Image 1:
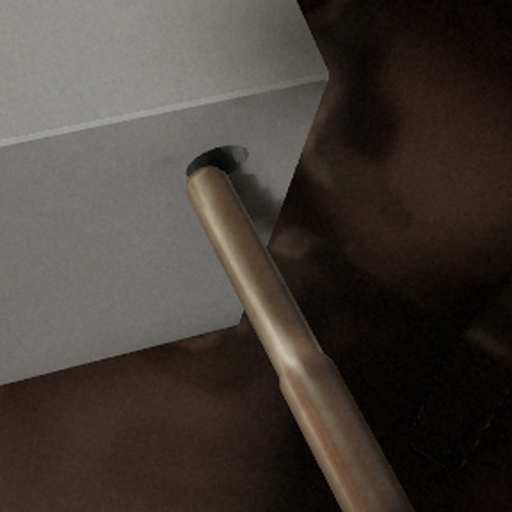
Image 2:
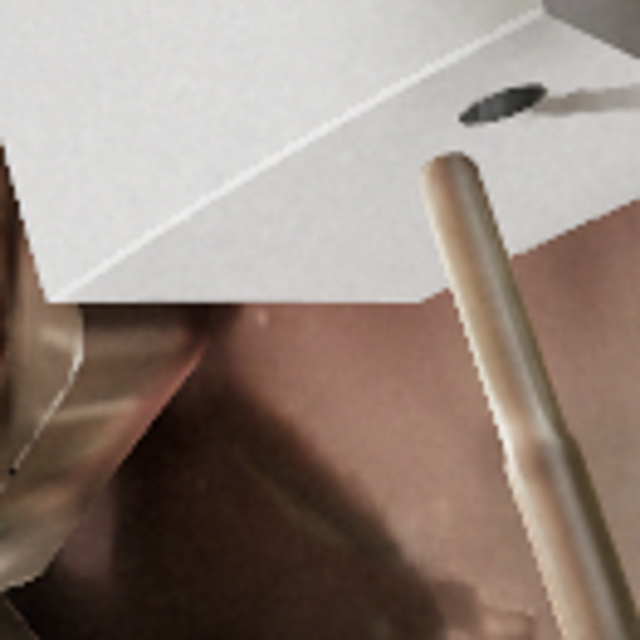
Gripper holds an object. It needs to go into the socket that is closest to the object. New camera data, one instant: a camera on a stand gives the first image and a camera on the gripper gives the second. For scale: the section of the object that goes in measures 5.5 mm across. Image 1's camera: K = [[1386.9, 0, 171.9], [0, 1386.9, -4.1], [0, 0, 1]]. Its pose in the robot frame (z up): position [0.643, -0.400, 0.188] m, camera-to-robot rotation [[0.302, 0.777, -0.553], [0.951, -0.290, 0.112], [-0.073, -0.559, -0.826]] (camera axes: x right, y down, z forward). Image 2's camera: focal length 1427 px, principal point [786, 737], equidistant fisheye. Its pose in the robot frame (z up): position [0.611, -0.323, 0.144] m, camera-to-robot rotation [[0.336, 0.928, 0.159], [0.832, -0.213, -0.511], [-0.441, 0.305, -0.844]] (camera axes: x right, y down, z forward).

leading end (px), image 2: [445, 165]
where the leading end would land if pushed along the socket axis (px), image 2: [428, 117]
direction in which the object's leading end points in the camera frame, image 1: [-0.38, -0.65, 0.66]
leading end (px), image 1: [202, 178]
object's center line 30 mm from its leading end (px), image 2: [565, 520]
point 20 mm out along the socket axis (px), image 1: [279, 327]
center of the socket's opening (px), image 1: [217, 163]
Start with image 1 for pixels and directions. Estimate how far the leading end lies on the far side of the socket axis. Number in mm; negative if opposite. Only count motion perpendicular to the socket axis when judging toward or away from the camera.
-6.5
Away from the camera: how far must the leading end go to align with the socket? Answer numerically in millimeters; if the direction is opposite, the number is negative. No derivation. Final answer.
6.5
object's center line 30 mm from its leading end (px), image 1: [331, 422]
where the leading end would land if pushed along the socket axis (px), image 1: [190, 144]
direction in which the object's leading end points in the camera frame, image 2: [-0.34, -0.94, 0.02]
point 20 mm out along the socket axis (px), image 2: [583, 331]
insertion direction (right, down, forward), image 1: [-0.30, -0.78, 0.55]
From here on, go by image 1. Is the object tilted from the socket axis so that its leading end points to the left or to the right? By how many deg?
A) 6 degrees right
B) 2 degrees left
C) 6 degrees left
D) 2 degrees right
C
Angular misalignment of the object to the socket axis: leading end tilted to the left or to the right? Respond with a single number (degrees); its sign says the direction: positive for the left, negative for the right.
6
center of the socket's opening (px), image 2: [502, 105]
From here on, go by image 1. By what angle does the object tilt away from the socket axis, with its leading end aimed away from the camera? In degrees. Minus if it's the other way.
8
